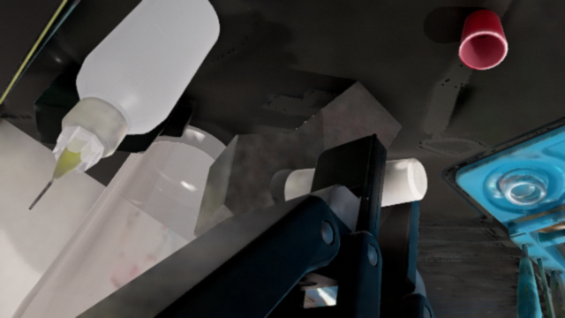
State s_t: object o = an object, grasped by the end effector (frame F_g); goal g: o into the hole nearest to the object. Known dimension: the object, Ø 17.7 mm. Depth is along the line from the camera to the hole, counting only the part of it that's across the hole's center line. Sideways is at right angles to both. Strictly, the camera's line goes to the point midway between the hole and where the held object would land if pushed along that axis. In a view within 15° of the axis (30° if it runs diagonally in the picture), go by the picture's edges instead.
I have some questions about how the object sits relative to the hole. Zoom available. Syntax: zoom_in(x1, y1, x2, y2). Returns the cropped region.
zoom_in(180, 20, 440, 280)
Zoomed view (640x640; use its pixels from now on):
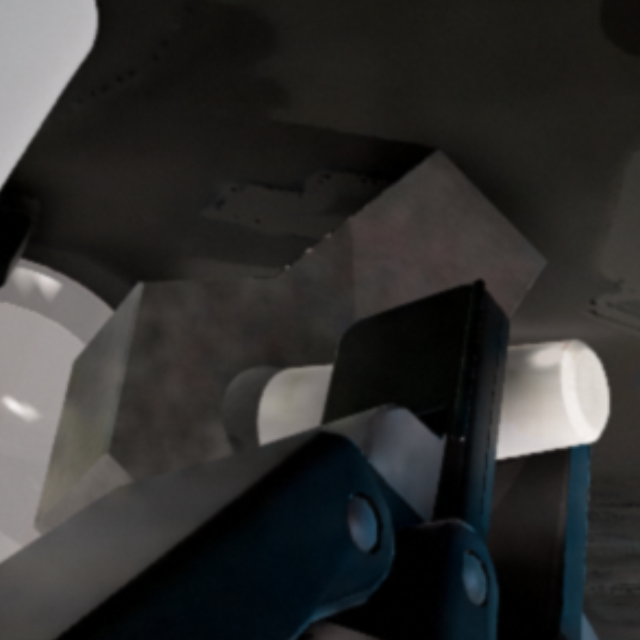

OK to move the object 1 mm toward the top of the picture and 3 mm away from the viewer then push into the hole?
No. Swing the object's rear end 25° toward the top of the picture and 5° toward the viewer, pivoting on its leading end. Then make that move, and slide it straight in.

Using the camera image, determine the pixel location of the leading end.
(295, 431)

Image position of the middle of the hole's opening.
(284, 429)

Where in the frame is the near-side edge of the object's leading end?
(263, 461)

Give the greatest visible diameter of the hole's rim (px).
144 px

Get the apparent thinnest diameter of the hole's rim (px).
105 px

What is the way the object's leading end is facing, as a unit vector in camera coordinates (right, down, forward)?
[-0.77, 0.16, 0.62]

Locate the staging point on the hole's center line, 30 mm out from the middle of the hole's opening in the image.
(406, 325)

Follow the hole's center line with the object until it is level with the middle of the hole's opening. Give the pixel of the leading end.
(280, 444)
